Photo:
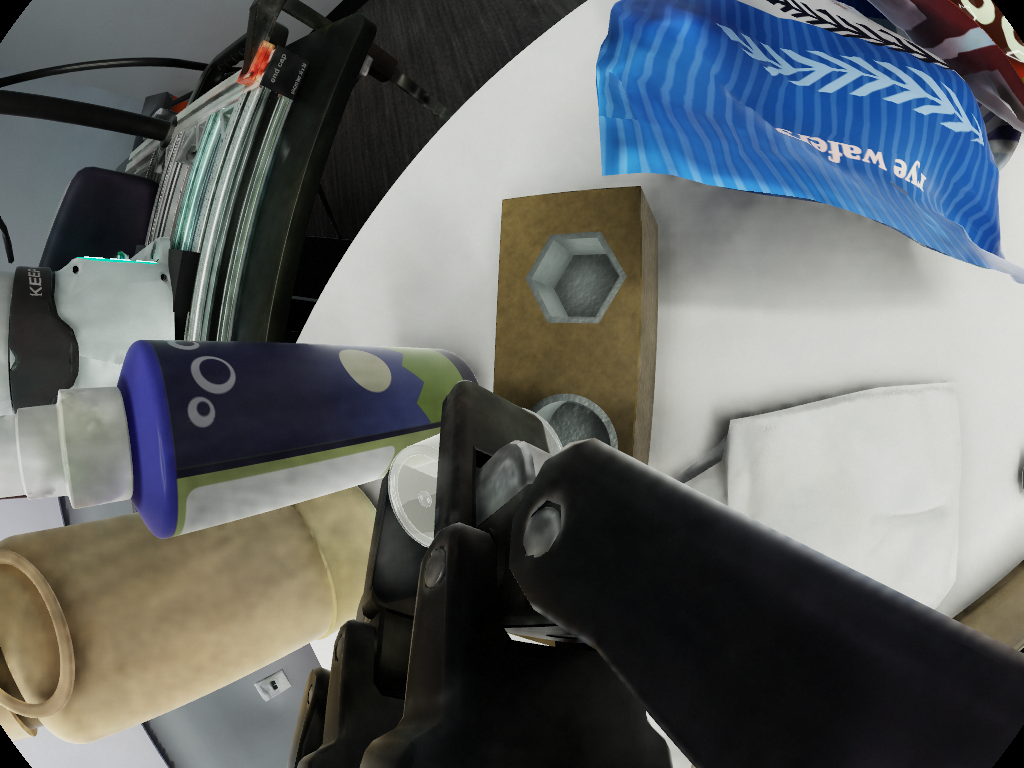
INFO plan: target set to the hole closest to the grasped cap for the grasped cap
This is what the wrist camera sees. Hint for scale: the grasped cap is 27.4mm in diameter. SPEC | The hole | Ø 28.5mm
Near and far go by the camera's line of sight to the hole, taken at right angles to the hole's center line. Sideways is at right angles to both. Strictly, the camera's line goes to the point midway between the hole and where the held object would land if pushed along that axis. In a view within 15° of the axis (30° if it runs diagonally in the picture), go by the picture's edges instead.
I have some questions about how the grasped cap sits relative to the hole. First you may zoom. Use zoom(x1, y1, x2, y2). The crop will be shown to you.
zoom(370, 310, 690, 630)
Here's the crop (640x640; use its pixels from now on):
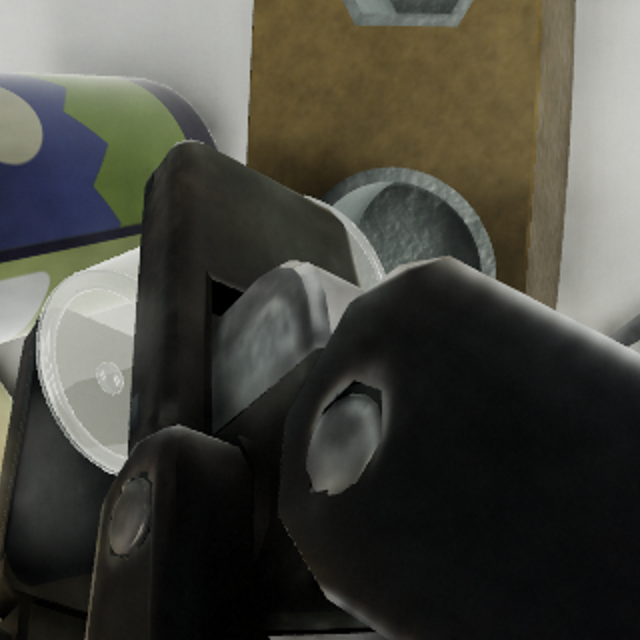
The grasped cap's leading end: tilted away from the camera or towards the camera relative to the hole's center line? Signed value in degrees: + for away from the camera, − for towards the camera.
-6
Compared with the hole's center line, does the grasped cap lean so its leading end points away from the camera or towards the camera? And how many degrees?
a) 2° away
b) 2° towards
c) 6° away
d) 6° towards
d
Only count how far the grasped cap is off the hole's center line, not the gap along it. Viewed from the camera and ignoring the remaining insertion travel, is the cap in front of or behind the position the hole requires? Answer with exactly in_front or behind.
behind
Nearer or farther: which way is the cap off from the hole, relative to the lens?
Farther
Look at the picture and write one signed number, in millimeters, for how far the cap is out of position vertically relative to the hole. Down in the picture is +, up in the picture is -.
-2 mm
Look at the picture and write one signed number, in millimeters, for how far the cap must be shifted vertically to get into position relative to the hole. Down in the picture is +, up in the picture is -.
+2 mm
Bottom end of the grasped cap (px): (291, 302)
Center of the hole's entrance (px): (392, 273)
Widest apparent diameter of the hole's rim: 183 px
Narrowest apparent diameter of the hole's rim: 170 px
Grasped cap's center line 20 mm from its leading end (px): (192, 344)
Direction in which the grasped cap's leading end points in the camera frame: [0.53, -0.07, 0.85]
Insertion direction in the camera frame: [0.45, -0.04, 0.89]
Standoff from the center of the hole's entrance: 0.030 m
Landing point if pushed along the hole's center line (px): (376, 264)
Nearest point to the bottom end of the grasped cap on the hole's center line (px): (311, 314)
